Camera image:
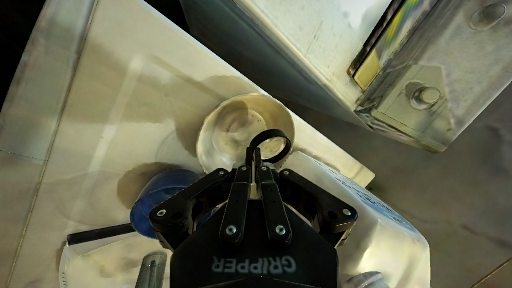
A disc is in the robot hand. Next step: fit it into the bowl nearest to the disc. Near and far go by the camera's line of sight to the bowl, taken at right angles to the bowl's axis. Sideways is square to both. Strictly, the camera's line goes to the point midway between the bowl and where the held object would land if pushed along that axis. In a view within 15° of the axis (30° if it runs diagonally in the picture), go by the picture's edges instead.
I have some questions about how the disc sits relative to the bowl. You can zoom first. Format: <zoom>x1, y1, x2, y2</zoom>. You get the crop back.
<zoom>180, 10, 370, 200</zoom>
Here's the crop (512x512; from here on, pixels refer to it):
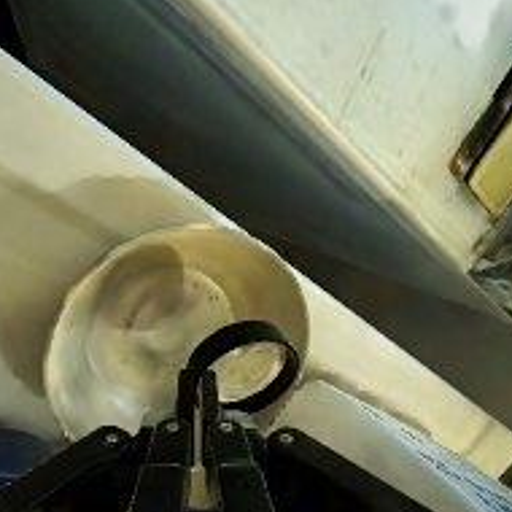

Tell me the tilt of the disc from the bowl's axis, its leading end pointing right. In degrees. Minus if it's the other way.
10

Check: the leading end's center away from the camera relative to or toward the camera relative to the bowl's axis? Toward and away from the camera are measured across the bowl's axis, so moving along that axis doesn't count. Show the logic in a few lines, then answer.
Leading end at (236, 362), bowl at (190, 367)
Gap along the axis ≈ 25.2 mm
Pushed straight in, it lands at (217, 340)
Its miss has a component of 4.6 px toward the camera
Scale that way ≈ 1.66 px/mm
Offset = 4.6 / 1.66 = 2.8 mm
So: Toward

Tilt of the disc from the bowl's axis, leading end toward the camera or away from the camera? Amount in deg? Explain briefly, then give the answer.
Leading end at (236, 362)
10 mm back along its center line: (244, 377)
If it were straight, that would be at (245, 372)
The difference has a component of 4.5 px away from the camera
At about 1.82 px/mm, that's 4.5 / 1.82 = 2.5 mm
Its tail end leans asin(2.5 / 10) = 14° that way, so its leading end points toward the camera
So: Toward, 14°

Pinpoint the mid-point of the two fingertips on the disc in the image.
(197, 388)

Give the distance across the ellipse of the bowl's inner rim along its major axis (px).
268 px

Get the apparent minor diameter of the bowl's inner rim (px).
229 px

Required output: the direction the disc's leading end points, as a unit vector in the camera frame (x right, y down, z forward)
[-0.30, -0.68, 0.67]
